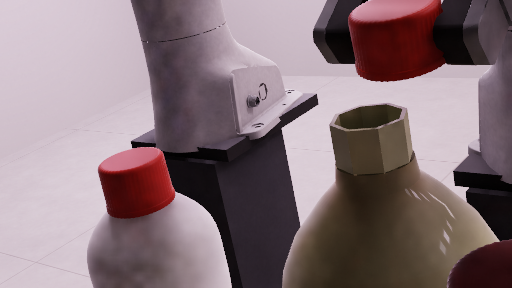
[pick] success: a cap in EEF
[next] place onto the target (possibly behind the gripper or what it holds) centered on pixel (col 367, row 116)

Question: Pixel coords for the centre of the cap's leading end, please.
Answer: [403, 61]

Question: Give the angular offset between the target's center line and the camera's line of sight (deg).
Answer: 71°

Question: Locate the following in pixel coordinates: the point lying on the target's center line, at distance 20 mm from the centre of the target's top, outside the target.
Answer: [358, 56]

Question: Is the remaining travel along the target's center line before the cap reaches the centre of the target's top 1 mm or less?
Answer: No

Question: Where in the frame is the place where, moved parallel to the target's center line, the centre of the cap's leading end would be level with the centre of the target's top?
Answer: [408, 100]

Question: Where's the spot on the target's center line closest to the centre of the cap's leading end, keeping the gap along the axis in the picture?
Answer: [361, 76]

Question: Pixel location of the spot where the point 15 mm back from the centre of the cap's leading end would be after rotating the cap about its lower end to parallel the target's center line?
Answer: [397, 15]

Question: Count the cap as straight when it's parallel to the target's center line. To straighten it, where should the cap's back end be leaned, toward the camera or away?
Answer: It should be leaned away from the camera.

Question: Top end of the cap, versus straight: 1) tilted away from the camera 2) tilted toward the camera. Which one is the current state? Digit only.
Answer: 2

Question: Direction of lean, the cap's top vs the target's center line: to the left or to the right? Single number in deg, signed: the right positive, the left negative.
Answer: -4

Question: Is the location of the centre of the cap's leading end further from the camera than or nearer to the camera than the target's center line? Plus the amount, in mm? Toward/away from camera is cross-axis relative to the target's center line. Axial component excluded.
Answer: Further, 10.1 mm

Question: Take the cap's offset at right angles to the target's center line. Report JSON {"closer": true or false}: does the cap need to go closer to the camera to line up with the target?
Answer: {"closer": true}
